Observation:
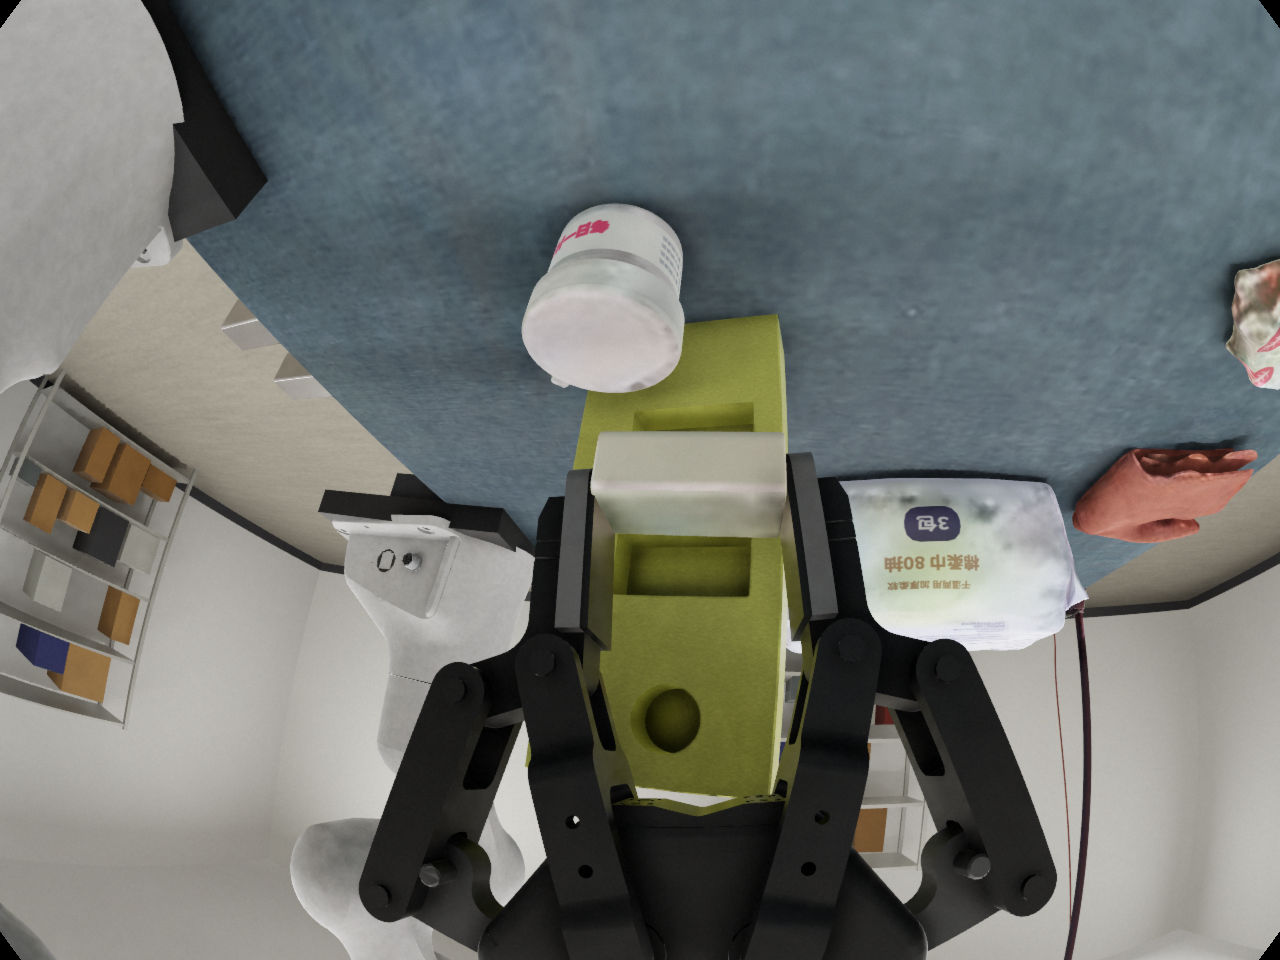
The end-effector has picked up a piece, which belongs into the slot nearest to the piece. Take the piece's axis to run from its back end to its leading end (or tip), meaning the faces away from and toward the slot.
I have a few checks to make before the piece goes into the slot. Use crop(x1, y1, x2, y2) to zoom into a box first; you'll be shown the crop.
crop(560, 310, 940, 690)
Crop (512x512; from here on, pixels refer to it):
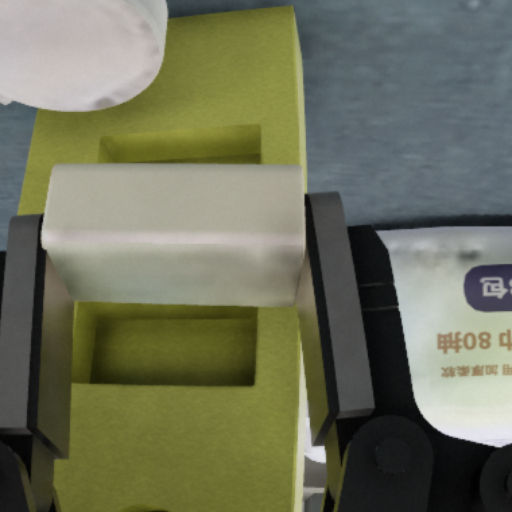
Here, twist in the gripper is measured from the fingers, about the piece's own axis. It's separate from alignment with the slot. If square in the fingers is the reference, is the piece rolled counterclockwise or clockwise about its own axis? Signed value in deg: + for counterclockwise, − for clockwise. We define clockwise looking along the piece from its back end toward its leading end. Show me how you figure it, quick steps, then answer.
Across its leading end, its midline runs from x=76, y=265 to x=294, y=270
Square in the fingers, that would run from x=75, y=275 to x=293, y=260
So it's rolled about 6° clockwise
Answer: -6
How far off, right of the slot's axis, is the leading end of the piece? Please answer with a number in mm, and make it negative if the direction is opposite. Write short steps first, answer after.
Leading end at x=184, y=268, slot at x=161, y=341
Gap along the axis ≈ 44.0 mm
Pushed straight in, it lands at x=224, y=341
Its miss has a component of 62.4 px right
Scale that way ≈ 4.07 px/mm
Offset = 62.4 / 4.07 = 15.3 mm
Answer: +15.3
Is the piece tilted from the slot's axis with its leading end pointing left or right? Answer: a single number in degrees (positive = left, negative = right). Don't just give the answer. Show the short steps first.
Leading end at x=184, y=268
20 mm back along its center line: x=175, y=216
If it were straight, that would be at x=156, y=218
The difference has a component of 18.6 px right
At about 6.08 px/mm, that's 18.6 / 6.08 = 3.1 mm
Its back end leans asin(3.1 / 20) = 9° that way, so its leading end points left
Answer: +9
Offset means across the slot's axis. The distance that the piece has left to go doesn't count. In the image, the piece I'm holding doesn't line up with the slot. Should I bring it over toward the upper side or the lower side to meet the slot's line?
upper
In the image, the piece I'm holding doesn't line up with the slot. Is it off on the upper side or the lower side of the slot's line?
lower
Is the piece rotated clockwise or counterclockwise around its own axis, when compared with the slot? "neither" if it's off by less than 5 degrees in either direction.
neither
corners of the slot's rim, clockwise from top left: x=78, y=300, x=258, y=297, x=254, y=386, x=67, y=383
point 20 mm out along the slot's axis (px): x=139, y=313
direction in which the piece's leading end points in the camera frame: [0.16, 0.47, 0.87]
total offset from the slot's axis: 15.5 mm
